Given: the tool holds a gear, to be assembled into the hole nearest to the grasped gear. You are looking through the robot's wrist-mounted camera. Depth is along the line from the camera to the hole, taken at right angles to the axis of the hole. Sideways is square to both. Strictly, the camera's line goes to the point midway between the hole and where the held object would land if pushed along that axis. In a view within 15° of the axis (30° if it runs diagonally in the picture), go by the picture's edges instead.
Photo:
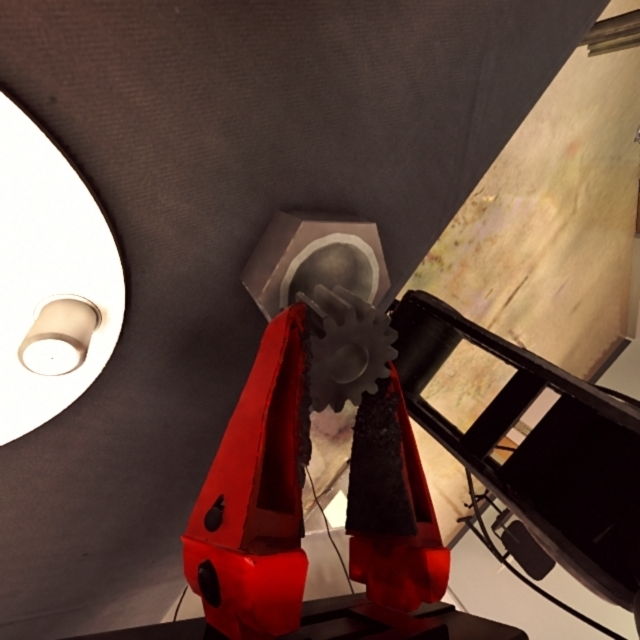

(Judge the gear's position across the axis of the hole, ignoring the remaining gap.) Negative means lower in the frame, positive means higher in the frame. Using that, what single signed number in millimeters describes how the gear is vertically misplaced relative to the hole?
-17.0 mm
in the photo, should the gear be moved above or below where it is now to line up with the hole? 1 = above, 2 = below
1
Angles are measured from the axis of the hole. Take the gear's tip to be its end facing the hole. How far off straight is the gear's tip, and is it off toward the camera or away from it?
6.8°, away from the camera
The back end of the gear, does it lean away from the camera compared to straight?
No
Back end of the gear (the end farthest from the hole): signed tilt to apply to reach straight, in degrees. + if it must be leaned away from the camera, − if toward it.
6.8°
